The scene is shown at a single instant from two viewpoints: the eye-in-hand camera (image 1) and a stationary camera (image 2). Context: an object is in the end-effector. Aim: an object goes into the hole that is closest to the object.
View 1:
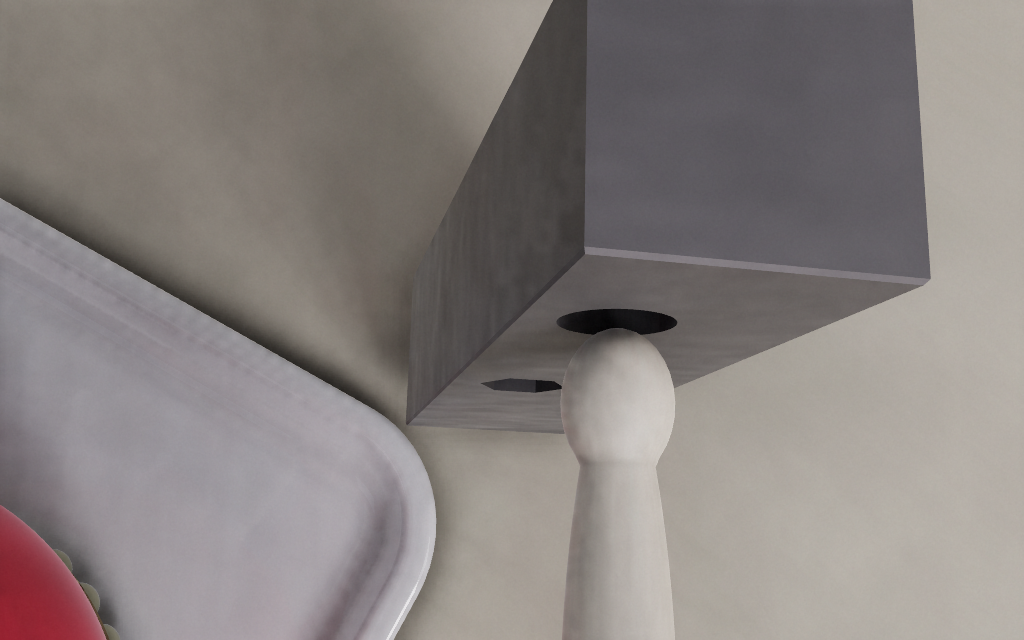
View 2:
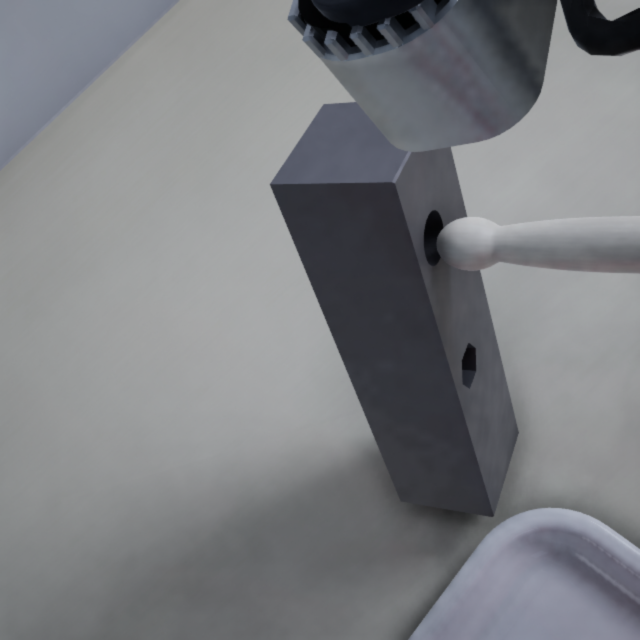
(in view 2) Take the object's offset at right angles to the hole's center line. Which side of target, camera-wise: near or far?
Far.
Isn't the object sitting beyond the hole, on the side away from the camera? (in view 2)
Yes
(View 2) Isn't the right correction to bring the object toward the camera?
Yes
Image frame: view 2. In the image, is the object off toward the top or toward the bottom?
Bottom
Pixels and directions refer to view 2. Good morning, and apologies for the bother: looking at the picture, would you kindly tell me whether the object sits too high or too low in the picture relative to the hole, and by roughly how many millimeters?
Too low, by 1 mm
